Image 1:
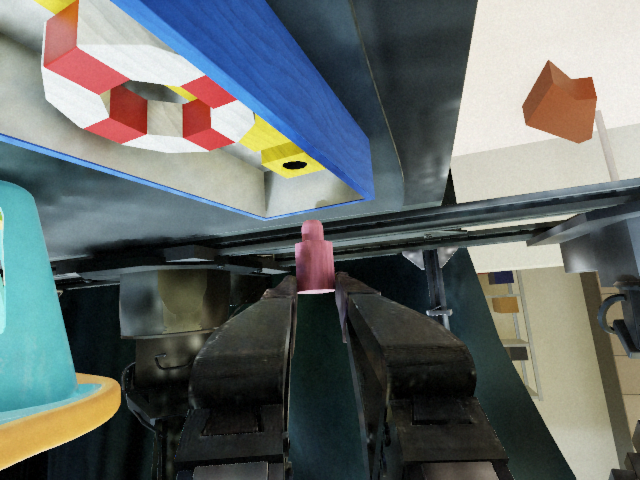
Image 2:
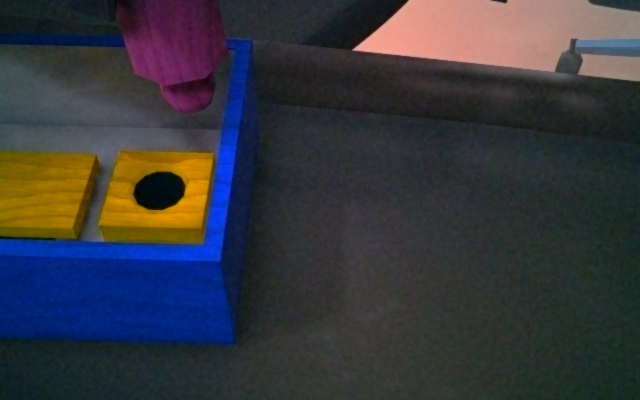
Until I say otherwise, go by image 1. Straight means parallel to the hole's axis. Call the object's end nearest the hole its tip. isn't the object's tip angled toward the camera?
no

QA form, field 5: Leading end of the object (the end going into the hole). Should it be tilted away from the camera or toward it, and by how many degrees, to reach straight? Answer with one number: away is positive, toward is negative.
-4°

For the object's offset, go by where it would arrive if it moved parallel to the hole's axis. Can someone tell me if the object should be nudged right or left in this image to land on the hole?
It should be nudged left.

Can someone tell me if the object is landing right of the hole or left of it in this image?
It's landing right of it.

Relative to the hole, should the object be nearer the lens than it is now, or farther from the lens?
Nearer

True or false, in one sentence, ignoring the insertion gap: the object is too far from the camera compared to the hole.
True, it is too far from the camera.
